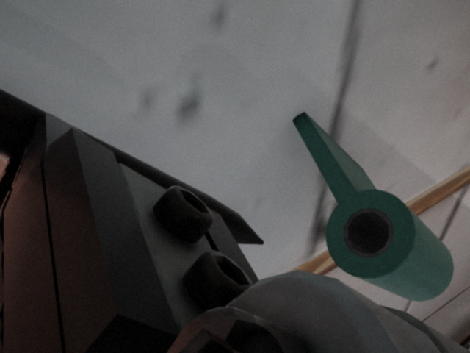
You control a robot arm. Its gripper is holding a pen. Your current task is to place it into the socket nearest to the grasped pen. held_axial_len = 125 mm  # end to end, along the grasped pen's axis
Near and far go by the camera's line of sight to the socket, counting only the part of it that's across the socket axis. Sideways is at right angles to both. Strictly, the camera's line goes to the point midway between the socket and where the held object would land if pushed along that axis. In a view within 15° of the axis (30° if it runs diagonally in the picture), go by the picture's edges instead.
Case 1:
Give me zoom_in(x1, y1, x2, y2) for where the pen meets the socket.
zoom_in(190, 73, 470, 353)
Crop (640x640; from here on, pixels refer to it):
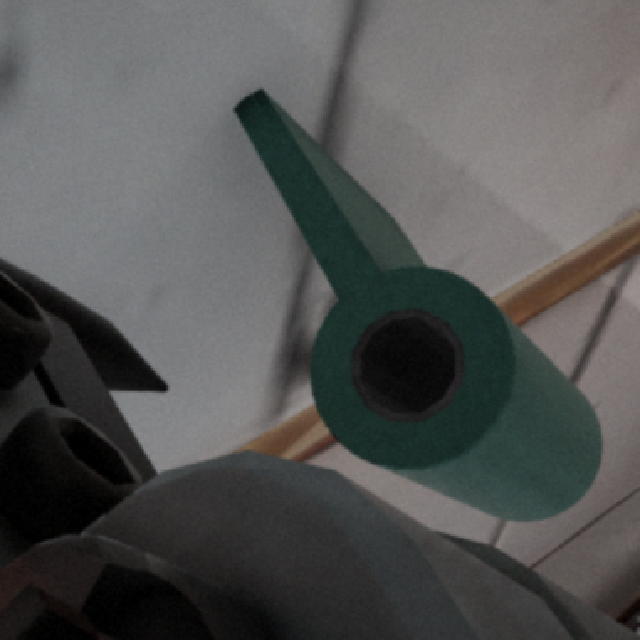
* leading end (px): (164, 388)
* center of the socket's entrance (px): (406, 365)
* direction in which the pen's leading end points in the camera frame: [0.60, 0.35, 0.72]
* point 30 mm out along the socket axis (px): (319, 305)
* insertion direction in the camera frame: [0.50, 0.29, 0.82]
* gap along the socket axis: 29.4 mm
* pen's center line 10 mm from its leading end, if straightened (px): (119, 369)
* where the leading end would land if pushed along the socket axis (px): (270, 432)
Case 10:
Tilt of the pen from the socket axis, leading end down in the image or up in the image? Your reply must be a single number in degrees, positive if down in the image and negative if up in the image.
1
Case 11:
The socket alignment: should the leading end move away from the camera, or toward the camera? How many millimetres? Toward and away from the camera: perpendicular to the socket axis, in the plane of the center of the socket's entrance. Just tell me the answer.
toward, 11.8 mm
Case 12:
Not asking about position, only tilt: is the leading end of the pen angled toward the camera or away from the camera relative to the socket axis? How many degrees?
toward, 8°
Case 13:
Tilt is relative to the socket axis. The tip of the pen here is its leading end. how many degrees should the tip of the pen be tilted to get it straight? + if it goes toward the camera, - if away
-8°
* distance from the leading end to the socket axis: 19.3 mm
